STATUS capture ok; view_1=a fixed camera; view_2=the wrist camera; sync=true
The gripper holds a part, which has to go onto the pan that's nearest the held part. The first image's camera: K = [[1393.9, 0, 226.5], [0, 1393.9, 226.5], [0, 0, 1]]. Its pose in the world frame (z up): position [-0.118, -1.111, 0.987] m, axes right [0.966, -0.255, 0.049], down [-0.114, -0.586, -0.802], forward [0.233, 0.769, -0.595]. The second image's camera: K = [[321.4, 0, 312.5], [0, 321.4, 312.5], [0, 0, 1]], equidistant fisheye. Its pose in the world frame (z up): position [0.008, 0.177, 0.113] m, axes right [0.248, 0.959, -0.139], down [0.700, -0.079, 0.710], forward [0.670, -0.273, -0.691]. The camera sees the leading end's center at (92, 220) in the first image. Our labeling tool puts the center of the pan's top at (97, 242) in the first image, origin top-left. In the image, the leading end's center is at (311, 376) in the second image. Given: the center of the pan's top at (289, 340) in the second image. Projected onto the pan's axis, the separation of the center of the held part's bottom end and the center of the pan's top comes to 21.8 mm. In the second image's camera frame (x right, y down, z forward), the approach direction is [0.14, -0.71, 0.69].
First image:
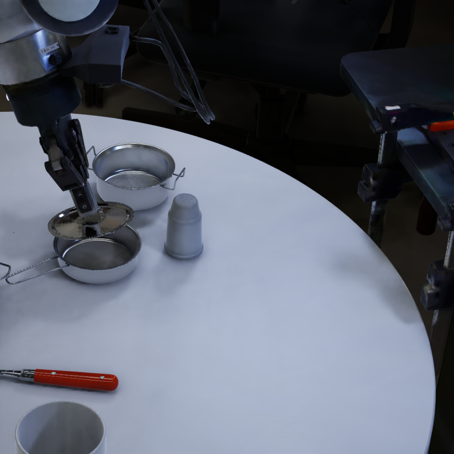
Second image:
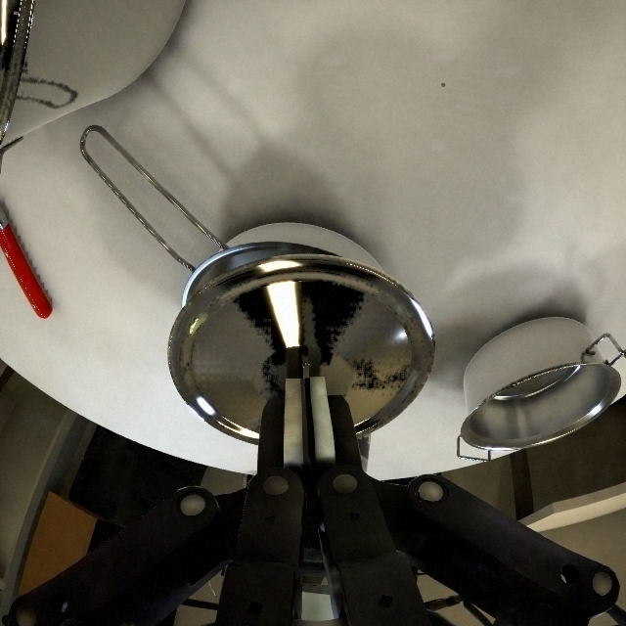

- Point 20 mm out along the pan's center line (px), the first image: (97, 228)
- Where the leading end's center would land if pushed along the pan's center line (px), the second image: (319, 332)
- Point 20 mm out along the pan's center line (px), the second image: (280, 378)
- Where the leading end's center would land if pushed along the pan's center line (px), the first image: (92, 235)
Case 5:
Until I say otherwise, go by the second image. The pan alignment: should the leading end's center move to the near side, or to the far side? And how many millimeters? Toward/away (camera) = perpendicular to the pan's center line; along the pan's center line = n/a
8.8 mm to the far side
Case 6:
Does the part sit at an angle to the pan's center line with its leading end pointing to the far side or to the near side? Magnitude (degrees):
12° to the far side
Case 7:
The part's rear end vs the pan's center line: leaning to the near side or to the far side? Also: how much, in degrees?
12° to the near side
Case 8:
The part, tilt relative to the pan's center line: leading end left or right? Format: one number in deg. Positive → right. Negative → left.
-10
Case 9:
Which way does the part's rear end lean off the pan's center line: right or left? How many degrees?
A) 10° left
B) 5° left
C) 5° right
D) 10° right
D
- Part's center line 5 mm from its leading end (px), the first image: (91, 216)
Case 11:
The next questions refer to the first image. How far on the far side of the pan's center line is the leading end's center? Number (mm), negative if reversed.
+13.2
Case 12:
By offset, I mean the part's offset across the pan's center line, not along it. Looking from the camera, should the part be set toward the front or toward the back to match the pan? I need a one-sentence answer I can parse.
It should be set toward the front.
